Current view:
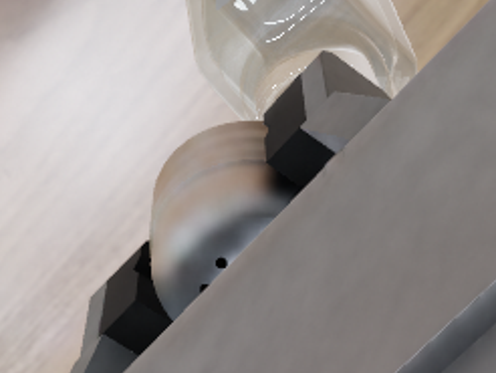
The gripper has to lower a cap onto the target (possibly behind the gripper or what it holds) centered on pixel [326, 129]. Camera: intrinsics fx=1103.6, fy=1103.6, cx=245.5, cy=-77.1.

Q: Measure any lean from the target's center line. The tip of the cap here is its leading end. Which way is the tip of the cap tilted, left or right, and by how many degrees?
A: Right, 4 degrees
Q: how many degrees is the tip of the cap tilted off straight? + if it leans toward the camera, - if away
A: +3°
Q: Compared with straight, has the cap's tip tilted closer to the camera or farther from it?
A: Closer to the camera.
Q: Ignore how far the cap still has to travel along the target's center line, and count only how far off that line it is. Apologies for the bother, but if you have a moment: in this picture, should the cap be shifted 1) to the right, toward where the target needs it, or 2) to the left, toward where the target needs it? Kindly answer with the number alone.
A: 1
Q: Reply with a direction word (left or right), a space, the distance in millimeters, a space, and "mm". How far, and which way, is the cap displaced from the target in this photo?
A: left 16.3 mm
